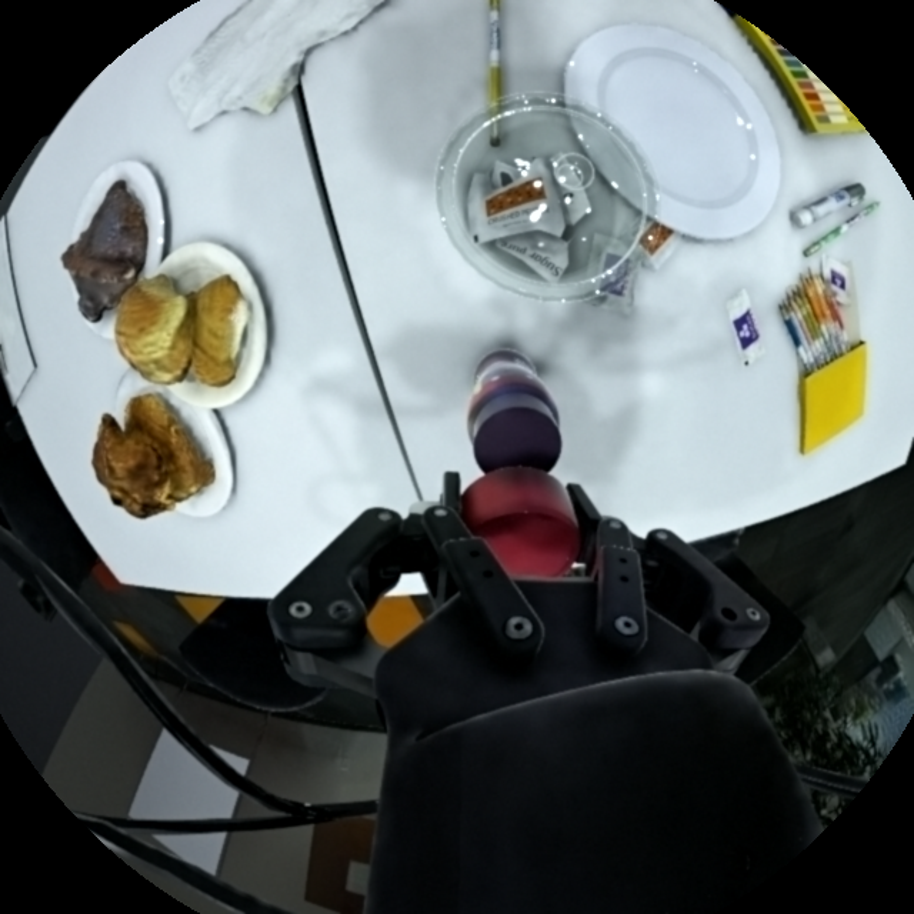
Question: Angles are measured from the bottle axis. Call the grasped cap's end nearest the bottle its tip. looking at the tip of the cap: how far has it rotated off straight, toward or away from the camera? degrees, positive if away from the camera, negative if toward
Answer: -4°

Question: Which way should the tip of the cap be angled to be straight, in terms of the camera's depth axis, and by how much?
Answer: Away from the camera, 4°

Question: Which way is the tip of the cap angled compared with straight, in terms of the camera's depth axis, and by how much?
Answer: Toward the camera, 4°

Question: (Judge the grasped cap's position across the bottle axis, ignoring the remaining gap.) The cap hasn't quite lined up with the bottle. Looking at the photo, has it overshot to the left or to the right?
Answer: It has overshot to the left.

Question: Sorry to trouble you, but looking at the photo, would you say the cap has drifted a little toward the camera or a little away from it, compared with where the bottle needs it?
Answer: away
